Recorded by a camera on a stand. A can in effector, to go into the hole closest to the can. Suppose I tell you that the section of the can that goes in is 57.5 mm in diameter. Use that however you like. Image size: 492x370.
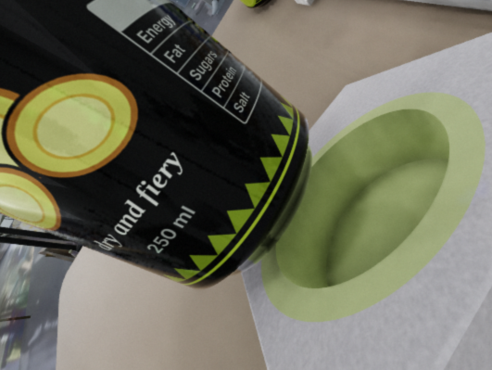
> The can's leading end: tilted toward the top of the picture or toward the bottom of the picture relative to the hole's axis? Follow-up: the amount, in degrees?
Up, 5.4 degrees
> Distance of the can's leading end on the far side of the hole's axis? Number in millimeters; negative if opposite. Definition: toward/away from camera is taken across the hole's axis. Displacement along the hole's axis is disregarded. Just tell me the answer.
12.3
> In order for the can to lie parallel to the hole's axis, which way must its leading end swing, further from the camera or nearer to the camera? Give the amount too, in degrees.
Nearer, 8.2 degrees
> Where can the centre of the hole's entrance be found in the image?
[345, 185]
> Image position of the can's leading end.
[260, 198]
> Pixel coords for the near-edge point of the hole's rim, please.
[419, 222]
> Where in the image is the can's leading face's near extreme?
[287, 234]
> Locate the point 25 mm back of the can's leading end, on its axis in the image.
[190, 155]
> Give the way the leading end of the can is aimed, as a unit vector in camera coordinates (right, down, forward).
[0.73, 0.55, 0.40]
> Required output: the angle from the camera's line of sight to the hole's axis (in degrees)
61.1 degrees
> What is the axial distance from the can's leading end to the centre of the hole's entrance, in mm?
13.3 mm
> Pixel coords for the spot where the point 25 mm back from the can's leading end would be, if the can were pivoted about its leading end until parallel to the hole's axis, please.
[195, 147]
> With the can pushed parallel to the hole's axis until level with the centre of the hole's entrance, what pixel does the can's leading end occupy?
[290, 222]
